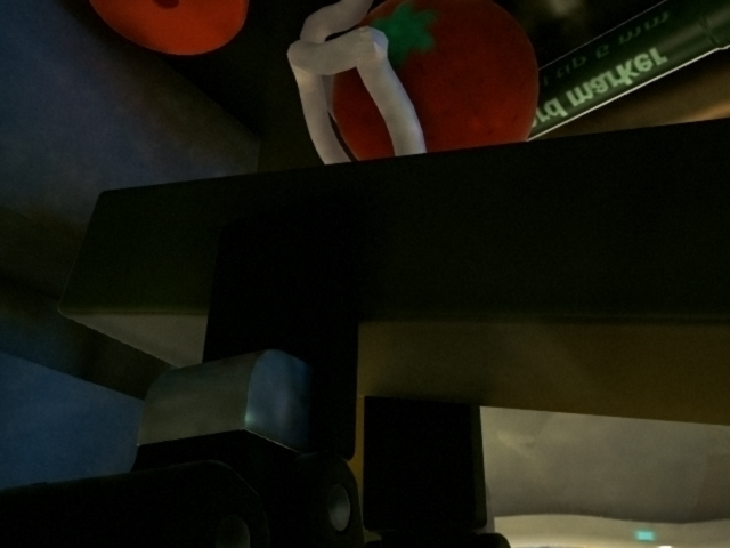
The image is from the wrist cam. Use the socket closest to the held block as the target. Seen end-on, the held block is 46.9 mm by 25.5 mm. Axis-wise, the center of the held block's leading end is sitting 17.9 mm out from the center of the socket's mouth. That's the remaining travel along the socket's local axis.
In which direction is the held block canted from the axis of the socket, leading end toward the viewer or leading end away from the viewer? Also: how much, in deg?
away, 2°
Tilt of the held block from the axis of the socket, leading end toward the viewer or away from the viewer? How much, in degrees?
away, 2°
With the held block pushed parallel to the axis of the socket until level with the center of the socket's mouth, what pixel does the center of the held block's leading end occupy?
(107, 312)
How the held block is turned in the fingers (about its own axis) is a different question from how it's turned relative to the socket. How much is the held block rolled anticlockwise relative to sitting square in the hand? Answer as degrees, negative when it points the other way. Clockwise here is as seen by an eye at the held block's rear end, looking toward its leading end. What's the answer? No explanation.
1
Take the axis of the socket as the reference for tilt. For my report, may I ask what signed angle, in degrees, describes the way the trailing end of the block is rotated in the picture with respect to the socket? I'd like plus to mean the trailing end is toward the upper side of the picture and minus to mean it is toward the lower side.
-11°
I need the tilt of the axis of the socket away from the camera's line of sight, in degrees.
39°
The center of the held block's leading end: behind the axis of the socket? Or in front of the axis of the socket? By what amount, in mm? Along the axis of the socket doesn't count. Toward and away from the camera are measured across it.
behind, 5 mm
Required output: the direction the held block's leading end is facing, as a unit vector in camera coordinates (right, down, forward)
[-0.85, 0.02, 0.52]
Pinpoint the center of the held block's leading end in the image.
(163, 296)
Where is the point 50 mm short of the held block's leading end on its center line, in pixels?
(367, 295)
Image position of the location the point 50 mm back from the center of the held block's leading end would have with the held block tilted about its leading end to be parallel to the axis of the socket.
(361, 237)
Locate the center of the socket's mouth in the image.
(87, 312)
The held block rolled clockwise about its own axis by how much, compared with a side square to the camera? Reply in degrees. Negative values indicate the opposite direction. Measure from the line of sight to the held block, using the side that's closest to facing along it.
23
